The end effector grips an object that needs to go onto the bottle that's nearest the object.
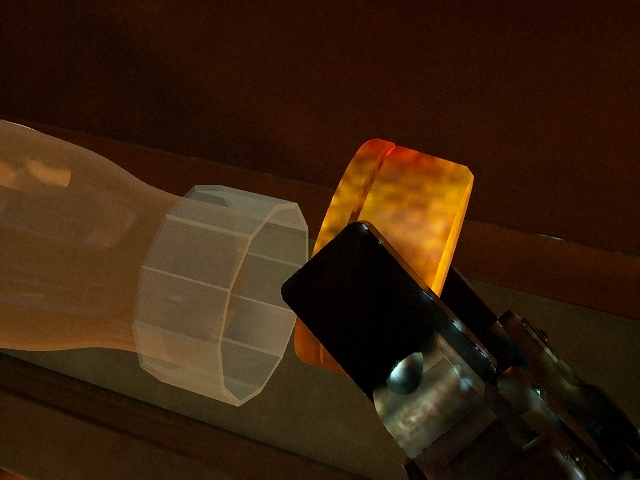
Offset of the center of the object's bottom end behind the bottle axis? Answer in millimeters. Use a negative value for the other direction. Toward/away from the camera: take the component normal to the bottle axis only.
0.7

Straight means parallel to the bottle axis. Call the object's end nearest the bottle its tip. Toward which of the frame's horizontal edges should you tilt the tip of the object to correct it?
Toward the bottom edge

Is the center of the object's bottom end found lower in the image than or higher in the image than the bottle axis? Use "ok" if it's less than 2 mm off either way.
higher

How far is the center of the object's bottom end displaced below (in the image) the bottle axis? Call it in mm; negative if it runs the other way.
-15.8

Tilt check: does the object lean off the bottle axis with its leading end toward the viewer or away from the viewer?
toward

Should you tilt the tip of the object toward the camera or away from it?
away
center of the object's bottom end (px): [338, 249]
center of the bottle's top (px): [269, 303]
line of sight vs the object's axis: 80 degrees
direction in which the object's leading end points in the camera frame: [-0.93, -0.31, 0.20]
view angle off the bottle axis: 69 degrees
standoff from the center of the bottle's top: 12.5 mm
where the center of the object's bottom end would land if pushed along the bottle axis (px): [288, 236]
